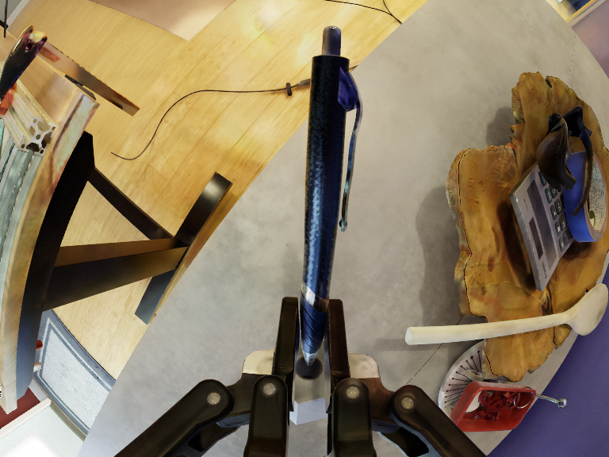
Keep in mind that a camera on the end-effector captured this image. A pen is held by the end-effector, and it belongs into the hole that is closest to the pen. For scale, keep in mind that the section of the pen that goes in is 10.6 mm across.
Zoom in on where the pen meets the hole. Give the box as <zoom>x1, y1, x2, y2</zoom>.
<zoom>270, 310, 370, 410</zoom>
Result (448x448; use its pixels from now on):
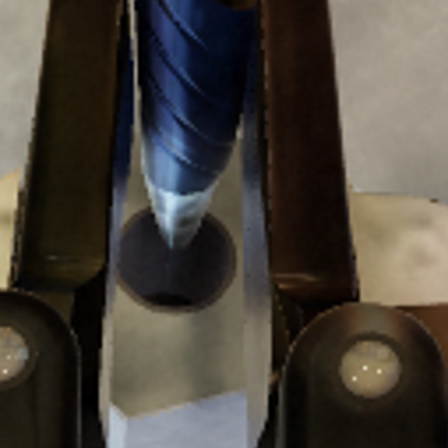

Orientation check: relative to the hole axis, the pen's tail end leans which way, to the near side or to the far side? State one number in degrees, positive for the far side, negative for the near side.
7

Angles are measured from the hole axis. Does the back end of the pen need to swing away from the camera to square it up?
No

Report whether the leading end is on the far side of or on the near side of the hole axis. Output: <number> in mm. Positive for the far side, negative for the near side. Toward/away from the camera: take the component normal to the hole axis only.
1.6

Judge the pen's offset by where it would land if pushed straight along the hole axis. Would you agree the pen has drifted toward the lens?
No

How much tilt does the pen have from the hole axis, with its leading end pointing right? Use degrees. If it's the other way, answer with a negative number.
1
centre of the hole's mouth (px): (173,257)
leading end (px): (177,240)
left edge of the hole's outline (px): (116,250)
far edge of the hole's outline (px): (179,209)
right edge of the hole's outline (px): (230,264)
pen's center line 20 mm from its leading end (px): (186,135)
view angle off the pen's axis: 35°
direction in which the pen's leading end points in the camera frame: [-0.04, 0.89, 0.45]
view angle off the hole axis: 26°
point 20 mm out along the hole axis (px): (184,175)
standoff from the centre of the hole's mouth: 1.5 mm
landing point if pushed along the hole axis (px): (176,245)
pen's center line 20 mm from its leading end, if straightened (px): (188,155)
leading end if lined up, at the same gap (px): (174,251)
